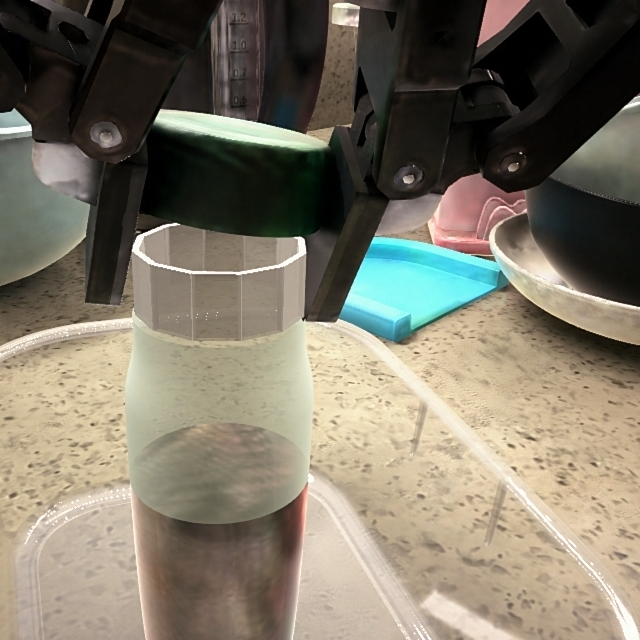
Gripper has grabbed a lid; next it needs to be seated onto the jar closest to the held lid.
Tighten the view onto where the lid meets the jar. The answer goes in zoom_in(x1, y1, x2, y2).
zoom_in(60, 0, 390, 330)
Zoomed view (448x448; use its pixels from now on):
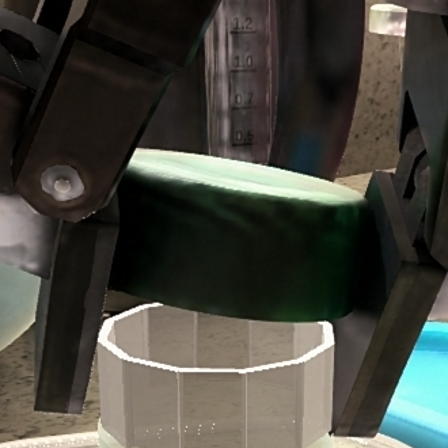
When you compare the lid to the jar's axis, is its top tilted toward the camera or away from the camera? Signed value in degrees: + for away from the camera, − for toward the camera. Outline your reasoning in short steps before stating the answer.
If it were straight, the lid would be seen about 74° from end-on
It's seen about 78° from end-on
Its top leans 78 - 74 = 4° away from the camera, so its bottom points toward the camera
=> 4
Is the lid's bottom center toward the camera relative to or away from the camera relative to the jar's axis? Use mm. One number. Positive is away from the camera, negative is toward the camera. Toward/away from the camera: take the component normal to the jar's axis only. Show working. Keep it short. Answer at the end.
Bottom at (220, 287), jar at (217, 331)
Gap along the axis ≈ 6.0 mm
Pushed straight on, it lands at (220, 324)
Its miss has a component of 7.2 px away from the camera
Scale that way ≈ 2.04 px/mm
Offset = 7.2 / 2.04 = 3.5 mm
=> 3.5
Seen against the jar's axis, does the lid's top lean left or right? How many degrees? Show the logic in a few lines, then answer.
Bottom at (220, 287)
10 mm back along its center line: (229, 222)
If it were straight, that would be at (219, 222)
The difference has a component of 9.8 px right
At about 6.69 px/mm, that's 9.8 / 6.69 = 1.5 mm
Its top leans asin(1.5 / 10) = 9° that way, so its bottom points left
=> 9° right
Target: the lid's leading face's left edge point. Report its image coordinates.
(81, 266)
